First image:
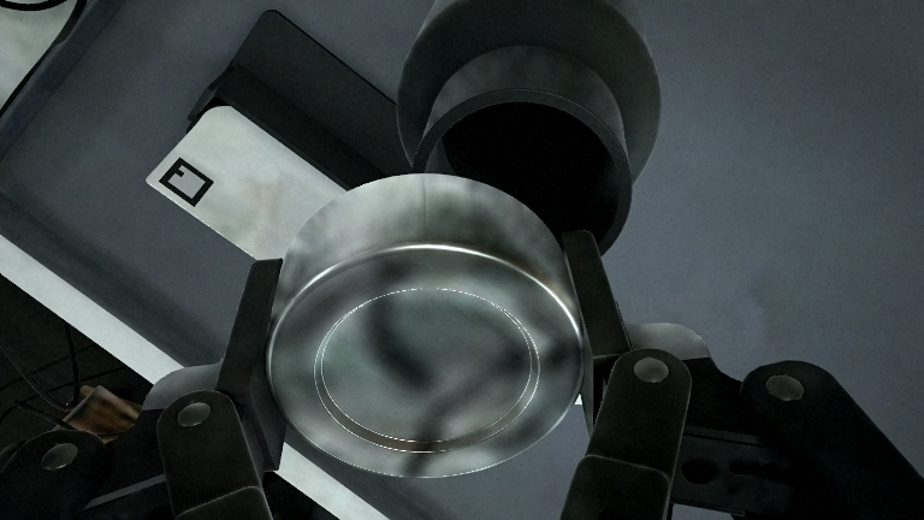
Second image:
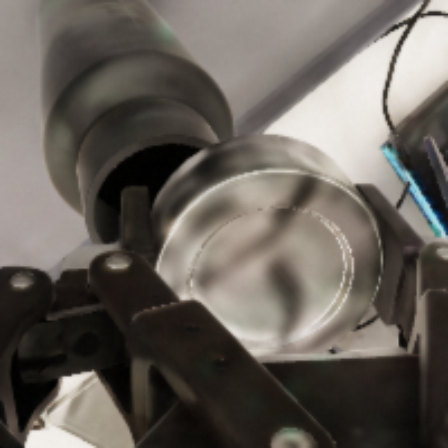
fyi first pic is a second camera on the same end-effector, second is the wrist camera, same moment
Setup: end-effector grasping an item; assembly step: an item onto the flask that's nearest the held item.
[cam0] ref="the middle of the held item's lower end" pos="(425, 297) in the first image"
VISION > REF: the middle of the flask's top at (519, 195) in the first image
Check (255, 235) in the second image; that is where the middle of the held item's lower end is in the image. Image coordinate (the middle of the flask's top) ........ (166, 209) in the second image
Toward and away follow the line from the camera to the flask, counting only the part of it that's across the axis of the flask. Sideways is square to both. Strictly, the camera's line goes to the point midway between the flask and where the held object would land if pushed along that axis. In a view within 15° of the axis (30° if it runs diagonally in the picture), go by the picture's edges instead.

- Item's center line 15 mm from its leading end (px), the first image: (426, 348)
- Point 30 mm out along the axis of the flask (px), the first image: (512, 268)
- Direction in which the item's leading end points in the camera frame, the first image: [-0.05, -0.58, 0.81]
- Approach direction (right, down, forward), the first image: [0.11, -0.53, 0.84]
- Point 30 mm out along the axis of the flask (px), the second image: (189, 267)
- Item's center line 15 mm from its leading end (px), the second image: (265, 265)
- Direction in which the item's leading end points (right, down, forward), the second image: [0.01, -0.43, 0.90]
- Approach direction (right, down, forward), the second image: [-0.14, -0.49, 0.86]
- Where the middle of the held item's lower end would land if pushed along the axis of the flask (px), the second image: (224, 183)
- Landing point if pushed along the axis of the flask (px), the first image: (443, 225)
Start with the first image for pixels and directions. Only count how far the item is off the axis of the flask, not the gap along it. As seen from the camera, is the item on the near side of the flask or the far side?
far
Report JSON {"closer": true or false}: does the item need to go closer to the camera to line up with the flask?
{"closer": true}
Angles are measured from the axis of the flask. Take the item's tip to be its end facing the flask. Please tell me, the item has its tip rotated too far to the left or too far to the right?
Too far to the left.
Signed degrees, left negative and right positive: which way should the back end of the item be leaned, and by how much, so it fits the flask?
-9.4°
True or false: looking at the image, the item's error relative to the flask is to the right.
False
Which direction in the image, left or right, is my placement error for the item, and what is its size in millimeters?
Left, 15.6 mm
